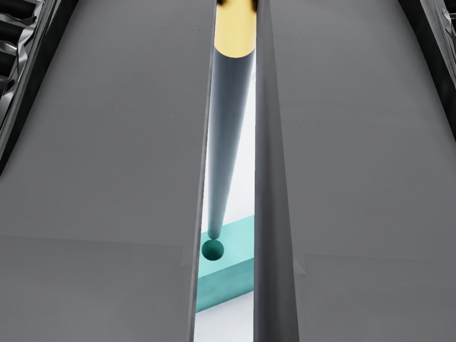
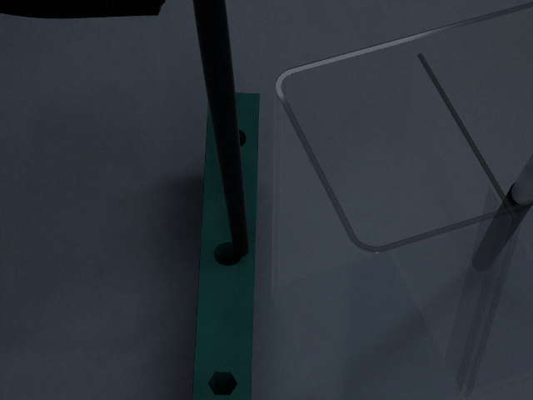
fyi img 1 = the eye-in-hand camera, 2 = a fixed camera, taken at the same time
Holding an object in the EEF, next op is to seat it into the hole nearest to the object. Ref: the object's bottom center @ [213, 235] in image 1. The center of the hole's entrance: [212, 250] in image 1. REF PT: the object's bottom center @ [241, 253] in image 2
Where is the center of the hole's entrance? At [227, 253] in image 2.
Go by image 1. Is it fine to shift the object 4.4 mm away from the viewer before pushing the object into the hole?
Not yet. That move goes the wrong way. Swing the object's tail end 6° away from the viewer, pivoting on its bottom. Shift the object 4.4 mm toward the viewer. Then guide it straight in.
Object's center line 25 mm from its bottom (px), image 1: [216, 210]
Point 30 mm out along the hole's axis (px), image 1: [216, 212]
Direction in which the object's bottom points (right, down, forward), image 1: [-0.06, 0.41, 0.91]
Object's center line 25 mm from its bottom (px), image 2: [234, 197]
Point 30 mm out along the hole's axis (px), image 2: [228, 190]
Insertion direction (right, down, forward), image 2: [-0.03, 0.59, 0.80]
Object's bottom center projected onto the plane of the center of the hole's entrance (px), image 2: [241, 259]
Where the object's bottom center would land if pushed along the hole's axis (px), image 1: [213, 238]
